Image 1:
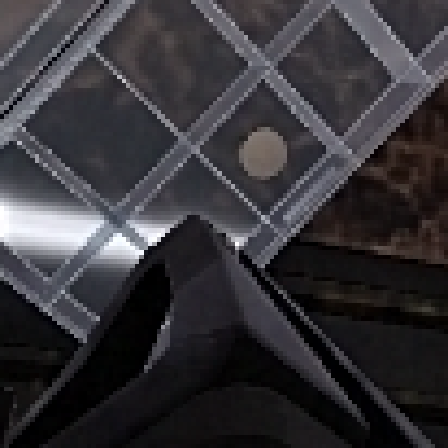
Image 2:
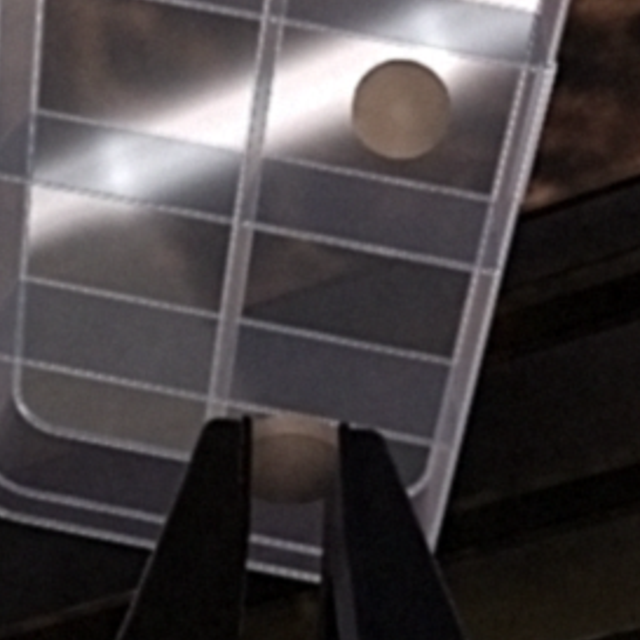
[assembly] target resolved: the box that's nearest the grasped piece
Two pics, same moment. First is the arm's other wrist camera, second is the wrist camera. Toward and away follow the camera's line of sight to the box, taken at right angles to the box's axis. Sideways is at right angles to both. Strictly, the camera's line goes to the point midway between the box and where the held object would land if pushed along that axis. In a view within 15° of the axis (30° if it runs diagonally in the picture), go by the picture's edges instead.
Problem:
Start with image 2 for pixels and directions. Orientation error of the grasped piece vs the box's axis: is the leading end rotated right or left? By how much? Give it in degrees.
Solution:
Left, 10°

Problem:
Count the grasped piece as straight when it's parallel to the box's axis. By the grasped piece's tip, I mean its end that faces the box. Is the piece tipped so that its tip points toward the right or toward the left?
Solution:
Its tip points toward the left.

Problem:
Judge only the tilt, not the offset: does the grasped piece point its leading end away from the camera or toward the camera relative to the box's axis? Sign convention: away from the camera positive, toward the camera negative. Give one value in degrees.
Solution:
-15

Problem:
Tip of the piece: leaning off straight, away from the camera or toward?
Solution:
Toward
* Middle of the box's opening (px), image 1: (205, 235)
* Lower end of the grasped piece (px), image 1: (206, 250)
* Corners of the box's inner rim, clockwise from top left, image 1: (194, 151), (284, 239), (214, 312), (121, 230)
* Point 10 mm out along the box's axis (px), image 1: (212, 246)
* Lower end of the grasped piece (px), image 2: (290, 441)
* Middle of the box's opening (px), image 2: (348, 338)
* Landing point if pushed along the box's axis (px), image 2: (315, 335)
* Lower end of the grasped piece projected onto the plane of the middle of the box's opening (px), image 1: (191, 225)

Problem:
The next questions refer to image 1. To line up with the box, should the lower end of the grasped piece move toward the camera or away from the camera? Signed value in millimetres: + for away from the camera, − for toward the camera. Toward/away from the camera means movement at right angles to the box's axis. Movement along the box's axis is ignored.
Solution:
4
